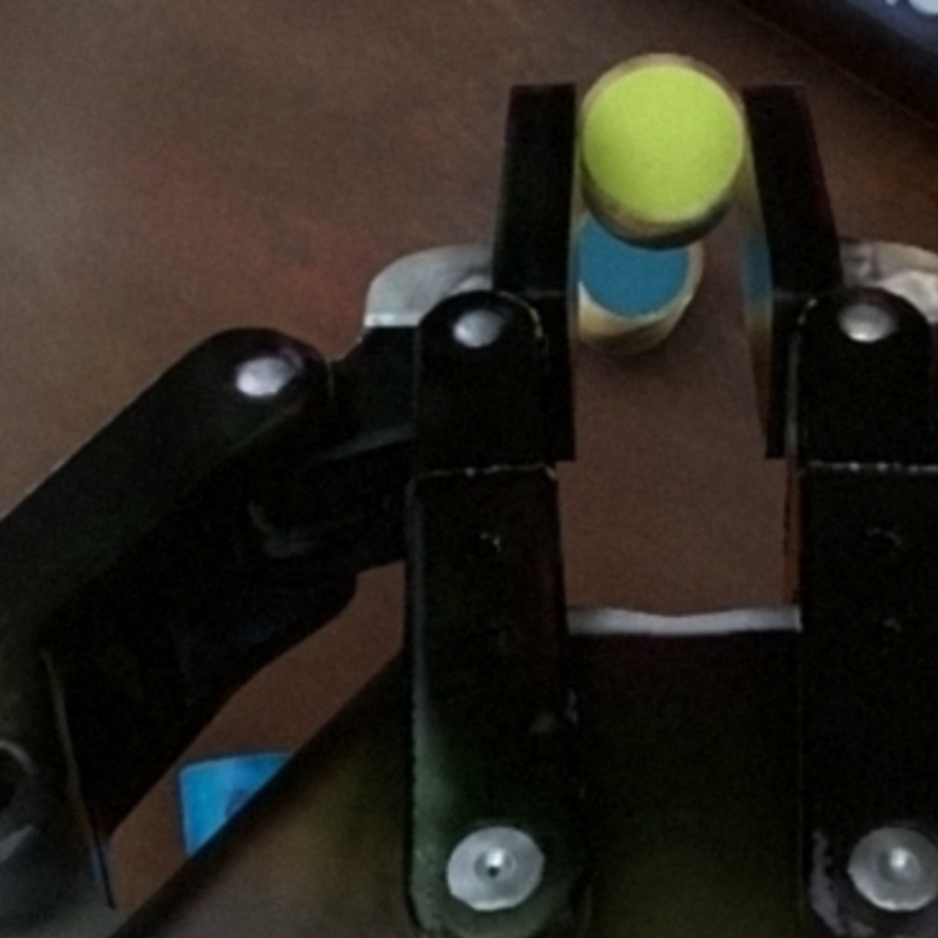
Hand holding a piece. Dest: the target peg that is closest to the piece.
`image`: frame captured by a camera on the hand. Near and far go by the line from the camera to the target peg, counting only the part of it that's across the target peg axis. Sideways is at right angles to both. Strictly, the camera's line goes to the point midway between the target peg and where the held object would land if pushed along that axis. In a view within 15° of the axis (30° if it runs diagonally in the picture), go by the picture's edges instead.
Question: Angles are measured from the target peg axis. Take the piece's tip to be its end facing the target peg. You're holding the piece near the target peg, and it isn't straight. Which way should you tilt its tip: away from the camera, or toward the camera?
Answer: toward
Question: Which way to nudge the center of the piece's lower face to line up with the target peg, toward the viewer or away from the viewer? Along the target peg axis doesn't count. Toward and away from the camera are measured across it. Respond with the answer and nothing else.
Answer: Away
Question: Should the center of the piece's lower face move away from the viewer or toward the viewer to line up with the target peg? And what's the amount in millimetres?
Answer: Away, 3.0 mm
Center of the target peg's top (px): [637, 252]
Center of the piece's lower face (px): [658, 173]
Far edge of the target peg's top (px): [662, 193]
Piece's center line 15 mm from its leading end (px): [661, 145]
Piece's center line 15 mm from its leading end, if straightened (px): [680, 123]
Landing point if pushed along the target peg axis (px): [618, 267]
